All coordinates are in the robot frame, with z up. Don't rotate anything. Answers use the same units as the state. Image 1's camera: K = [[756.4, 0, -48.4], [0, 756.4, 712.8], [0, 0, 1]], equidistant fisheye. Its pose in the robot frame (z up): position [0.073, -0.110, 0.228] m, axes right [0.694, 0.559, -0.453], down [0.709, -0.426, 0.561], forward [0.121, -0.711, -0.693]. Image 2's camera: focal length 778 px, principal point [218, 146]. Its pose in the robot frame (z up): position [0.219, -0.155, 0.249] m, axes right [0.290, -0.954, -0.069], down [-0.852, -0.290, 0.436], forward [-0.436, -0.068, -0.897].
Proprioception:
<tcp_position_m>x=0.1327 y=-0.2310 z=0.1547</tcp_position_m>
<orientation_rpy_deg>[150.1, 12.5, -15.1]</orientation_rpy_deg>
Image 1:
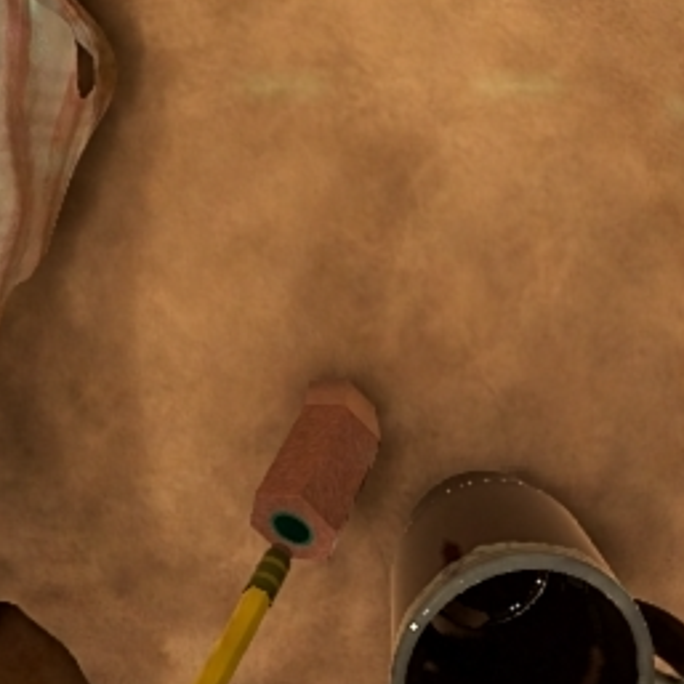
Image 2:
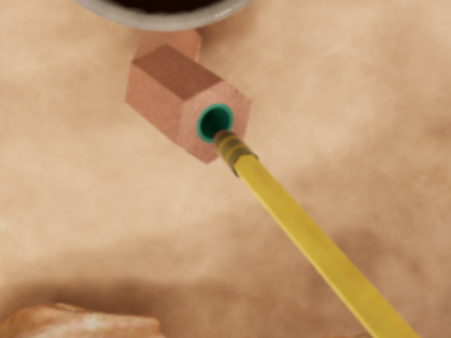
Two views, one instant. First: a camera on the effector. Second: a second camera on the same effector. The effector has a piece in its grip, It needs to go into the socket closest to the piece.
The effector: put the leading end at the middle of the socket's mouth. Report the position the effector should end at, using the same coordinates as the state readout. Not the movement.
x=0.1321 y=-0.2283 z=0.1447
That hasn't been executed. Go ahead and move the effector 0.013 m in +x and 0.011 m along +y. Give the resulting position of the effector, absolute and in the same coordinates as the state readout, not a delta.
x=0.1457 y=-0.2200 z=0.1547
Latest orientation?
[150.1, 12.5, -15.1]
